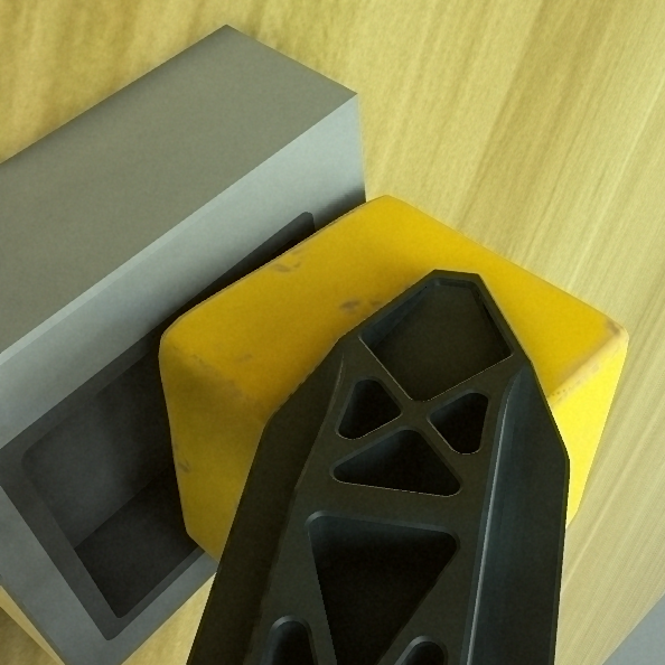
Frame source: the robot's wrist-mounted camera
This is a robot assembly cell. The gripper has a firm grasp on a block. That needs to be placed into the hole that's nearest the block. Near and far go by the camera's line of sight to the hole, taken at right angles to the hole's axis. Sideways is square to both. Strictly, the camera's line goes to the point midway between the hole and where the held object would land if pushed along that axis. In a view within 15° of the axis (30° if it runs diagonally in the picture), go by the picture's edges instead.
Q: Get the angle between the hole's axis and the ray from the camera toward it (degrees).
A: 59 deg

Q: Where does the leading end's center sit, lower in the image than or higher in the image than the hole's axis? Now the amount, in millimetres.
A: Higher, 14.5 mm

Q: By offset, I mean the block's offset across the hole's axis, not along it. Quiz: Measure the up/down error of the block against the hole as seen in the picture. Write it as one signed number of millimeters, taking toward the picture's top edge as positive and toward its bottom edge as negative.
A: +14.5 mm

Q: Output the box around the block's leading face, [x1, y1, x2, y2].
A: [146, 183, 386, 534]

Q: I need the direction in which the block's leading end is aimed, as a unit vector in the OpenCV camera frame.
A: [-0.76, -0.50, 0.41]

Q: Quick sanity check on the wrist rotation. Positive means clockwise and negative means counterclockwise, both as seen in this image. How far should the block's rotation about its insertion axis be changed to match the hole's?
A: -8°

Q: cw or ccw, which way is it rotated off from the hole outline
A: cw

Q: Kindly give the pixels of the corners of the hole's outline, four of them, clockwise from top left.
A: (15,457), (298,232), (328,423), (119,621)

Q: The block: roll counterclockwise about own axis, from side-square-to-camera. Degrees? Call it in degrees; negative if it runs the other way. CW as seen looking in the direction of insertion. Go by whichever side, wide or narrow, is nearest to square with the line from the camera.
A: -33

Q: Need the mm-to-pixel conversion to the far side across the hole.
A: 3.8

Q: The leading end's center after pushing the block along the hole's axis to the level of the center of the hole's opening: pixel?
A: (264,350)

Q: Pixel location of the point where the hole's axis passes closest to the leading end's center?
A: (221,450)

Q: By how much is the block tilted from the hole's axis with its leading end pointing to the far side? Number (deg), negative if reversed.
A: 1

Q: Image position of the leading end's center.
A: (282,362)

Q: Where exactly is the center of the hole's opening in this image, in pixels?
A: (204,437)
